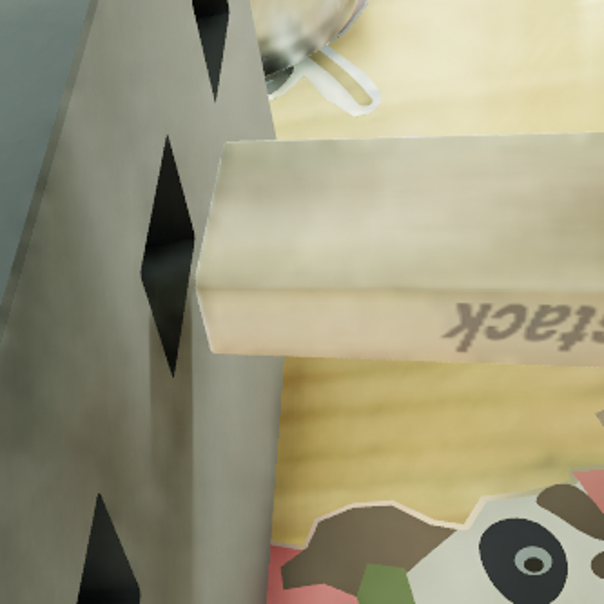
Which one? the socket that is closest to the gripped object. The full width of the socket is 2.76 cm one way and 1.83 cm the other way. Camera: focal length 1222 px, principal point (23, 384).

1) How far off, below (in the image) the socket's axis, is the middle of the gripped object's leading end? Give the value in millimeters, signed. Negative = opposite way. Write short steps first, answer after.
Leading end at (216, 247), socket at (170, 253)
Gap along the axis ≈ 6.1 mm
Pushed straight in, it lands at (169, 251)
Its miss has a component of 1.9 px up in the image
Scale that way ≈ 7.82 px/mm
Offset = 1.9 / 7.82 = 0.2 mm
Answer: -0.2
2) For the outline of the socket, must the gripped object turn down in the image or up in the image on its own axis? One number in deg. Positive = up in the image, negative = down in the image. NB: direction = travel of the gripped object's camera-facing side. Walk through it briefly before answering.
Across its leading end, its midline runs from (201, 321) to (230, 178)
Matched to the socket, that would run from (199, 312) to (232, 187)
So it's rolled about 8° down in the image
Answer: 8
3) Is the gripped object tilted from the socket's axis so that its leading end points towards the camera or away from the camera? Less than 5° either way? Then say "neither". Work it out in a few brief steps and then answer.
If it were straight, the gripped object would be seen about 79° from end-on
It's seen about 78° from end-on
Its back end leans 79 - 78 = 1° towards the camera, so its leading end points away from the camera
Answer: neither
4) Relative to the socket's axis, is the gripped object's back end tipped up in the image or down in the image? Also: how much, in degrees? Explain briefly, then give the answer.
Leading end at (216, 247)
30 mm back along its center line: (468, 248)
If it were straight, that would be at (468, 220)
The difference has a component of 27.4 px down in the image
At about 8.51 px/mm, that's 27.4 / 8.51 = 3.2 mm
Its back end leans asin(3.2 / 30) = 6° that way, so its leading end points up in the image
Answer: down, 6°
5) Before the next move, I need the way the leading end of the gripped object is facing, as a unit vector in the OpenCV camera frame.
[-0.93, -0.05, 0.36]
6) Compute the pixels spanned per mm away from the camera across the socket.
1.8
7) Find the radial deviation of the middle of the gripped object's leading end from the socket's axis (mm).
0.3 mm
